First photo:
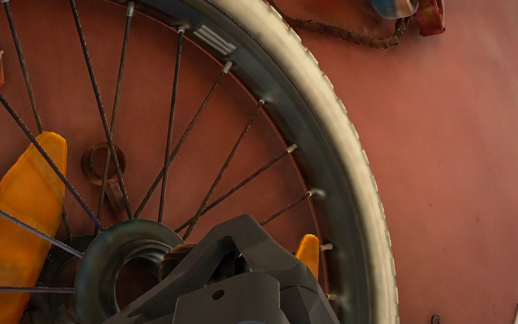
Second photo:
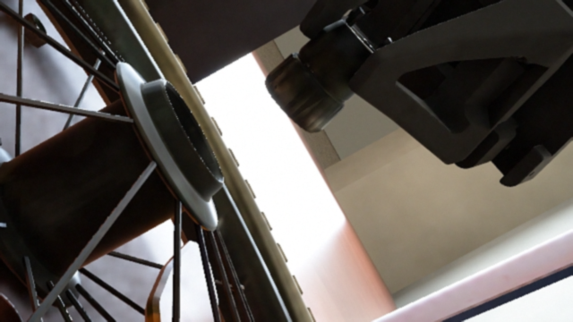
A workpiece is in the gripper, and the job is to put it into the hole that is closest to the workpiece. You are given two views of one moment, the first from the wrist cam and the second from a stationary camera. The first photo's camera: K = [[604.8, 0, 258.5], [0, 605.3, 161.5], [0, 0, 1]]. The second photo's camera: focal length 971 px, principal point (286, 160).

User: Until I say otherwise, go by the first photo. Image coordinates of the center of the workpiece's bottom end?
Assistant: (177, 278)
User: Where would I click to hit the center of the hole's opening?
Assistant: (153, 288)
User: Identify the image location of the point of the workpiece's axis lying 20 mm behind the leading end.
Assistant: (221, 273)
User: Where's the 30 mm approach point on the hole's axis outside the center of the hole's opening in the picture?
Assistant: (196, 284)
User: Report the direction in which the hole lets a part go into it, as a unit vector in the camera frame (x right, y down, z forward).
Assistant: [-0.65, 0.21, 0.73]
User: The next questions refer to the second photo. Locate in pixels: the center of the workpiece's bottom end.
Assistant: (288, 108)
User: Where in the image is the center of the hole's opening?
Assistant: (194, 131)
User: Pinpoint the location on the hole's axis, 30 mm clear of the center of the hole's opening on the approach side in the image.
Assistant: (279, 84)
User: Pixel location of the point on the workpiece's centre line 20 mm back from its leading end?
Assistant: (335, 64)
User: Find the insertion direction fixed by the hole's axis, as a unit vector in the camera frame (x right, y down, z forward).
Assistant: [-0.87, 0.48, 0.07]
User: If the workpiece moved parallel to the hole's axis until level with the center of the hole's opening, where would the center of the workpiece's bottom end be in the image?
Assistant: (206, 153)
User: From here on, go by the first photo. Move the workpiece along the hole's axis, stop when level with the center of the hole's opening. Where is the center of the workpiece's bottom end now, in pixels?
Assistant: (137, 283)
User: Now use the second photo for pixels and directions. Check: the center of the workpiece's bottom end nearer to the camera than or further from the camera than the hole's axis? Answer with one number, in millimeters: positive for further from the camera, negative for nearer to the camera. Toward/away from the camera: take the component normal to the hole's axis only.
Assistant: 1.0
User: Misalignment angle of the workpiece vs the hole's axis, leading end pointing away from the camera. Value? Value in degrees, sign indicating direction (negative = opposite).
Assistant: 8
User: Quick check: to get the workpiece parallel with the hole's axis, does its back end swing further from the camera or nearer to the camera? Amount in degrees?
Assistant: 8° further
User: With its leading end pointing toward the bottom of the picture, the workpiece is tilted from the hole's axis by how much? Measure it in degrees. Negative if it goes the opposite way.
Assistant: 14
